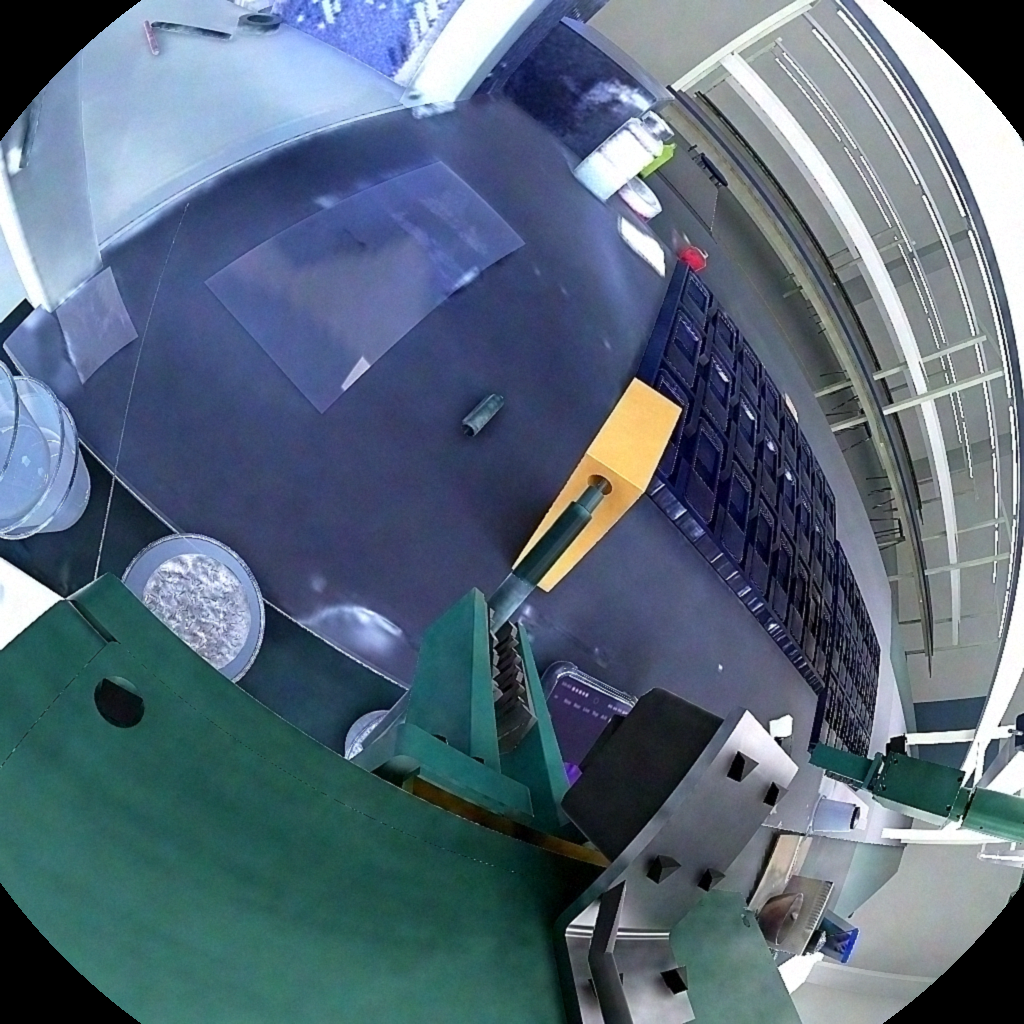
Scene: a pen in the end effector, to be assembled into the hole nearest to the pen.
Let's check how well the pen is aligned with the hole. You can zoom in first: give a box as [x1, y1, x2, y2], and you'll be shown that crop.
[490, 420, 650, 580]
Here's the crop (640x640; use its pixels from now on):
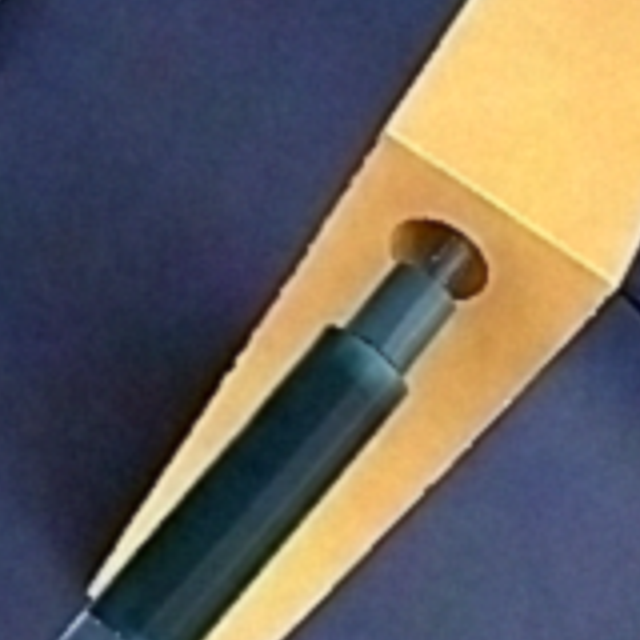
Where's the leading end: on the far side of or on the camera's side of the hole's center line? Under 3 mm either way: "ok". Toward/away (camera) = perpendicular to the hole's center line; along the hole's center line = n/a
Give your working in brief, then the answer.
Leading end at [463, 241], hole at [438, 259]
Gap along the axis ≈ 5.1 mm
Pushed straight in, it lands at [484, 204]
Its miss has a component of 71.1 px towards the camera
Scale that way ≈ 7.32 px/mm
Offset = 71.1 / 7.32 = 9.7 mm
=> camera's side
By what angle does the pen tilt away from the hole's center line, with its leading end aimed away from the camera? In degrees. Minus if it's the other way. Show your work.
If it were straight, the pen would be seen about 48° from end-on
It's seen about 70° from end-on
Its tail end leans 70 - 48 = 22° away from the camera, so its leading end points towards the camera
=> -22
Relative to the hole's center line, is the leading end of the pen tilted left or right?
right
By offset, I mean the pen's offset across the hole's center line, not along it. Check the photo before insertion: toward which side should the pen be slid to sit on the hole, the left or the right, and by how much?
The left, 1.1 mm
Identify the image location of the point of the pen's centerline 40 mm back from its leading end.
[168, 597]
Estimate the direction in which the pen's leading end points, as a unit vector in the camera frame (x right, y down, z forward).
[0.65, -0.74, 0.16]
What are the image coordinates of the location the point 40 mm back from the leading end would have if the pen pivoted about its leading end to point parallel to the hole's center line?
[255, 593]
